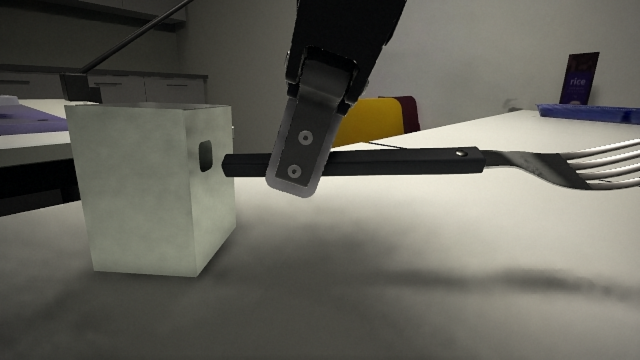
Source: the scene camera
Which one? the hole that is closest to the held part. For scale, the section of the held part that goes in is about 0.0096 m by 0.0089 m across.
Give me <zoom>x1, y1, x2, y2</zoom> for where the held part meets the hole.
<zoom>180, 130, 280, 230</zoom>
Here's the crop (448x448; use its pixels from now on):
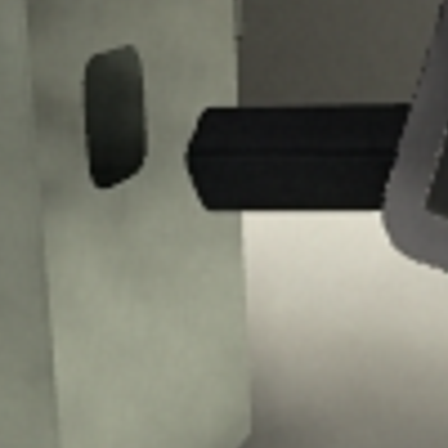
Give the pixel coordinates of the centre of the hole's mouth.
(116, 116)
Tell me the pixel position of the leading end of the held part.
(201, 160)
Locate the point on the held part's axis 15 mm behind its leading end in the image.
(349, 157)
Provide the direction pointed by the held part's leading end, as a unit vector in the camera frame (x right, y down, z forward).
[-1.00, 0.02, 0.05]
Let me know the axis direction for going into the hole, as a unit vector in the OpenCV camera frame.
[-1.00, -0.05, 0.04]
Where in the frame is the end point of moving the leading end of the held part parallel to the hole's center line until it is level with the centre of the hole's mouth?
(138, 157)
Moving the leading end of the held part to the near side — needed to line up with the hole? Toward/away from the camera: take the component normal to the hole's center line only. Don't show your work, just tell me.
yes
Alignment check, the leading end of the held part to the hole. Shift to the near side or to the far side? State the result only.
near side
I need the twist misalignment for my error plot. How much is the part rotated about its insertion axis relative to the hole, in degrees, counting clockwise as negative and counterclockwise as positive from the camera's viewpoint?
28.8°
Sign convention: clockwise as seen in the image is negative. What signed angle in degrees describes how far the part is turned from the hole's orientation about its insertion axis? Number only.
28.8
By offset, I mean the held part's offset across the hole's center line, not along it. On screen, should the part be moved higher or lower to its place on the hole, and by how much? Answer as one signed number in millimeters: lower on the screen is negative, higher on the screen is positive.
+3.9 mm
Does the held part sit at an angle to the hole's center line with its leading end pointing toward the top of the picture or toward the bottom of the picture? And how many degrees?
down, 4.0°
